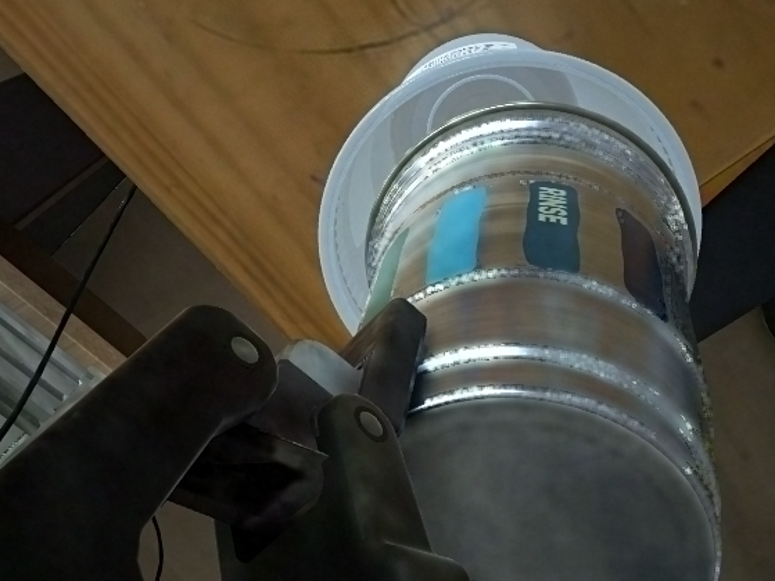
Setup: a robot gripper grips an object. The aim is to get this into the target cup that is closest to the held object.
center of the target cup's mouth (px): [508, 247]
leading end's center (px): [526, 264]
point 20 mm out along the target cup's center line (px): [513, 273]
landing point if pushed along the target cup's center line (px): [522, 248]

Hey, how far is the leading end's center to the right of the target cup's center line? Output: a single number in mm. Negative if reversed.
4

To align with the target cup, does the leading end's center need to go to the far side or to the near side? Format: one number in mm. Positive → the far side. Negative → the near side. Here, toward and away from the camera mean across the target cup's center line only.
-2

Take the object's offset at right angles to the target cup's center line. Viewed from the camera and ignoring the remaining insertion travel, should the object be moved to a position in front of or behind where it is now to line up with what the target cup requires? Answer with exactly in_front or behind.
in_front

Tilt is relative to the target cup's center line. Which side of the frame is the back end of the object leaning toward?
Left

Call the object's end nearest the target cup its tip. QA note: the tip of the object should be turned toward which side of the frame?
Left
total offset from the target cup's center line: 4 mm
